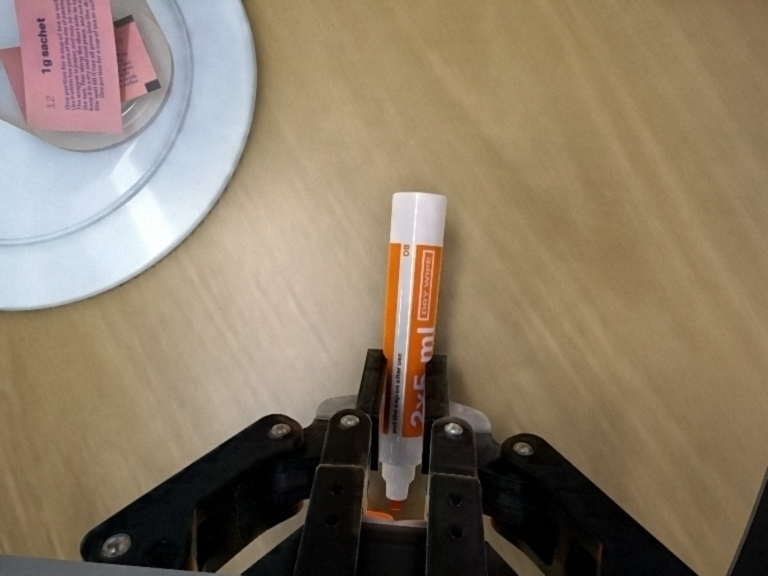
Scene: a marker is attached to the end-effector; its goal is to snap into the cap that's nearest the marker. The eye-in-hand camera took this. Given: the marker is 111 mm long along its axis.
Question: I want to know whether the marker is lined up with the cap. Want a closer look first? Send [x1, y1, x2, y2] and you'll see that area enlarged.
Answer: [320, 390, 470, 540]
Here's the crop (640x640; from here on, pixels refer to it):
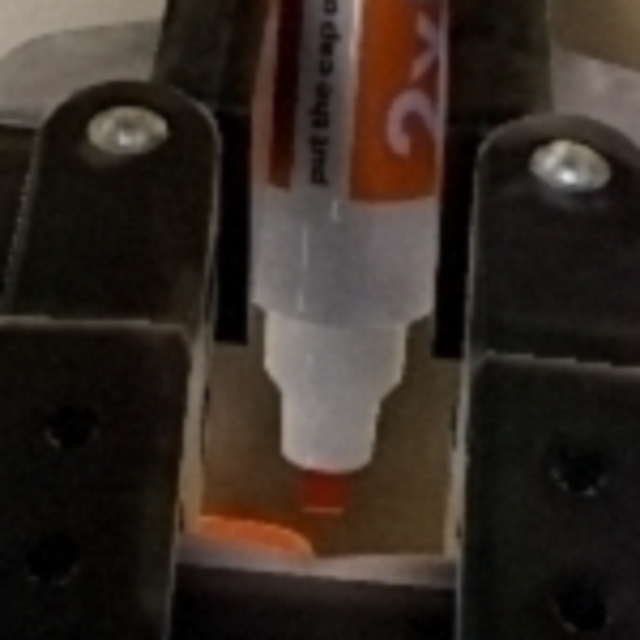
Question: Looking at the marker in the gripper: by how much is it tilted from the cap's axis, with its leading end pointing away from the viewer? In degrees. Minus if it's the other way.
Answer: 12
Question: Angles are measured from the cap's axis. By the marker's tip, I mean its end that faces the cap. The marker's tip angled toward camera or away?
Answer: away
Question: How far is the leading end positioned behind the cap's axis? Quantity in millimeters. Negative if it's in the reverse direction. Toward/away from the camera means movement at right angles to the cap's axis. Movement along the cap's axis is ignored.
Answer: -2
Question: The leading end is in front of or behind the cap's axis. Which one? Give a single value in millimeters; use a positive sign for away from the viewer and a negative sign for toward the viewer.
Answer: -2
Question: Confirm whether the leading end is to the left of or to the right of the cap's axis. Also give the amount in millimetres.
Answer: 8 mm right
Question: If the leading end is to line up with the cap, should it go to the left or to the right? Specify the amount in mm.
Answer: 8 mm left
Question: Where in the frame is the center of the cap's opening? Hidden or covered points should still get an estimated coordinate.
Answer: (222, 538)
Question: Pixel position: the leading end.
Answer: (321, 519)
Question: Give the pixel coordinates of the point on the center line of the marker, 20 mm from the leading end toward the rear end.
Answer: (339, 281)
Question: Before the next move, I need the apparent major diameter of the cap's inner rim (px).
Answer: 153
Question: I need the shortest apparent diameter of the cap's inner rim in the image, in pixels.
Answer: 37
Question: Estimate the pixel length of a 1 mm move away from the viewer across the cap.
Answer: 2.9
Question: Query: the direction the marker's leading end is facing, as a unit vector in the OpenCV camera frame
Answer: [-0.08, 1.00, 0.05]
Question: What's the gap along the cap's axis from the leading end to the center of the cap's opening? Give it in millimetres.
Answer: 3 mm
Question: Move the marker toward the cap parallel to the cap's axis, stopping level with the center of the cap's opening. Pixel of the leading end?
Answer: (318, 554)
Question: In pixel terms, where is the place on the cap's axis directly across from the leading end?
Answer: (225, 504)
